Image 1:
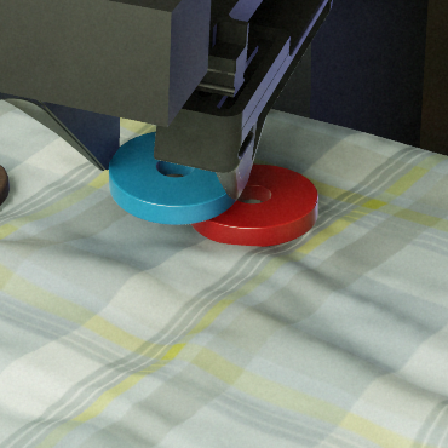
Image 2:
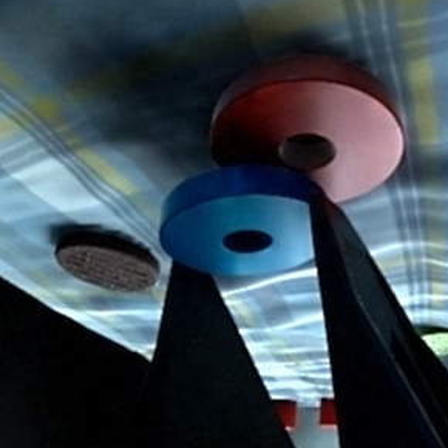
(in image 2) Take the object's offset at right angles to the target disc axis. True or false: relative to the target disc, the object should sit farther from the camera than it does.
False

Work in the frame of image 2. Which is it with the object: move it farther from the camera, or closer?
Move it closer to the camera, 22.4 mm.

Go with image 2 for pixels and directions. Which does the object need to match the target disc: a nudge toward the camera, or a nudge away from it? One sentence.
It needs a nudge toward the camera.

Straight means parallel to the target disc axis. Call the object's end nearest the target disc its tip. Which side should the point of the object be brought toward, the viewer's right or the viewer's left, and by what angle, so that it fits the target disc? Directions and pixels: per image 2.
The viewer's right, 8°

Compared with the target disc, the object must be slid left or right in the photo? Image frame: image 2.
Right
